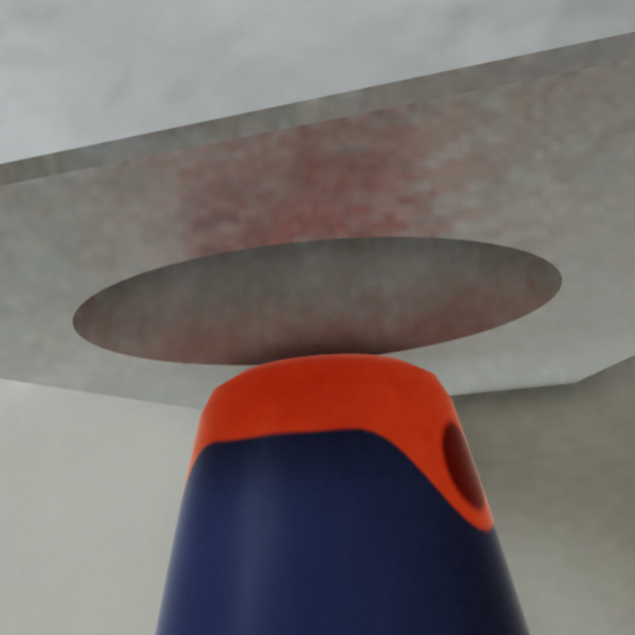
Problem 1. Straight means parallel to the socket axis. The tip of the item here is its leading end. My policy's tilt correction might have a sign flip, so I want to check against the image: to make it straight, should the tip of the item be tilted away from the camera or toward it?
The tip should be tilted toward the camera.
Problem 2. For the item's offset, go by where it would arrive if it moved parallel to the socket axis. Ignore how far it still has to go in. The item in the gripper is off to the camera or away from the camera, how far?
Away from the camera, 12.4 mm.
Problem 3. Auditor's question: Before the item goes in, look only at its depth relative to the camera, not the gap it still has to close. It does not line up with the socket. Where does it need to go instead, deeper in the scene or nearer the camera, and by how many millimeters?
Nearer the camera, 12.4 mm
